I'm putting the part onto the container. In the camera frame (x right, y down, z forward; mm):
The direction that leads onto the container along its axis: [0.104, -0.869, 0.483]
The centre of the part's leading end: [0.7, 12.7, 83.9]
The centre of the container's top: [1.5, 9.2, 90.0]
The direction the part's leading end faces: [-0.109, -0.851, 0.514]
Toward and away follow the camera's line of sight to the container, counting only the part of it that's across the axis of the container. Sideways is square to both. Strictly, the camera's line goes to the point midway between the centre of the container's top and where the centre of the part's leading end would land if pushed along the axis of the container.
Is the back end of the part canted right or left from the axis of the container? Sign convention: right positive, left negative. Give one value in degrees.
12.1

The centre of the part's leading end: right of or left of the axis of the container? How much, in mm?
left, 0.3 mm

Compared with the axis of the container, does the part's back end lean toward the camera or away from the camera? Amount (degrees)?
toward, 2.5°

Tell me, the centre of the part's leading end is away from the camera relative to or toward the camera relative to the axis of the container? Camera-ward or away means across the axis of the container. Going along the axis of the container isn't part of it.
toward
